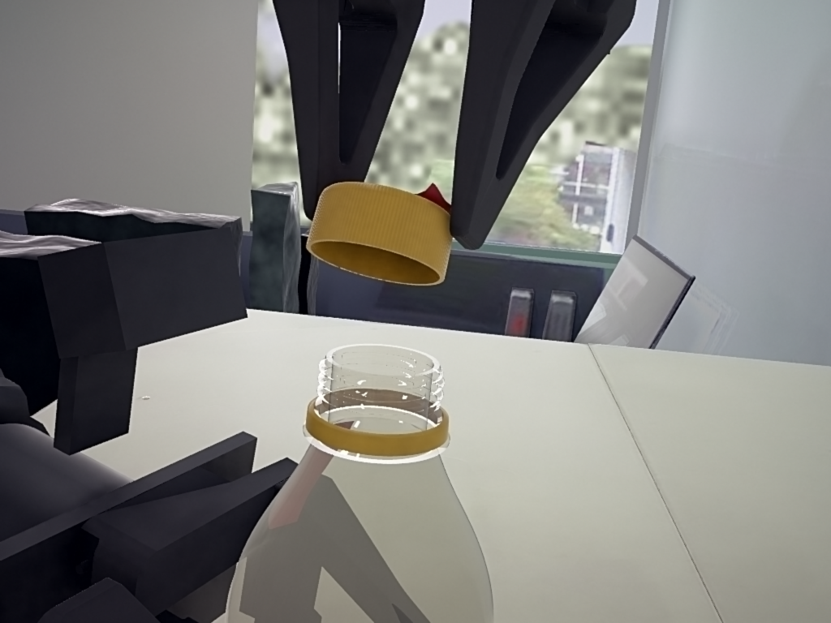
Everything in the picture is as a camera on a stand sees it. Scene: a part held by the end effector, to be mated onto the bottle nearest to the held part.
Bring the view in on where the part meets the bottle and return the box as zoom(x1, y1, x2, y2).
zoom(210, 120, 530, 440)
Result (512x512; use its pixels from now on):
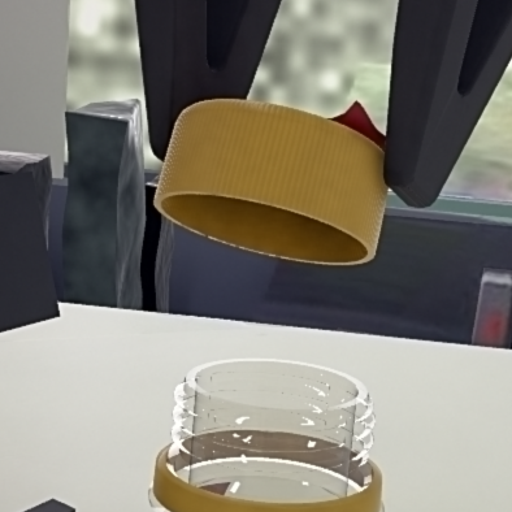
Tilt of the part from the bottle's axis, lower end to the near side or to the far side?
Near side
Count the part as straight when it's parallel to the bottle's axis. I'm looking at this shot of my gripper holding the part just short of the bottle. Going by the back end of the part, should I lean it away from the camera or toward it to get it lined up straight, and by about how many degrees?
Toward the camera, 23°
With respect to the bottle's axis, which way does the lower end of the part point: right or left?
Left
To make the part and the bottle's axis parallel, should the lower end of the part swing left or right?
Right
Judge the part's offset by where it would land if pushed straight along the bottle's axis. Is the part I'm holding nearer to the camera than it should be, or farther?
It's farther than it should be.
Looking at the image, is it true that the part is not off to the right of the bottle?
Yes
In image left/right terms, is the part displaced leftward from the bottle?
Yes
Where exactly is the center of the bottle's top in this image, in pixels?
(277, 382)
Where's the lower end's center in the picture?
(264, 230)
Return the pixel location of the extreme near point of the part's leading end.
(273, 204)
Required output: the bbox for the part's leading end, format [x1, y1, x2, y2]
[153, 191, 374, 264]
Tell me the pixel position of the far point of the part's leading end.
(256, 252)
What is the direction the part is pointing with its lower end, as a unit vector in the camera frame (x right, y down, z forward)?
[-0.22, 0.96, -0.18]
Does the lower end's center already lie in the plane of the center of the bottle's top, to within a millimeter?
No
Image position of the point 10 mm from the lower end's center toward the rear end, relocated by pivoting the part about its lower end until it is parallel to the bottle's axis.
(269, 154)
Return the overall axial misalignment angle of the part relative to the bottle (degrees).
25
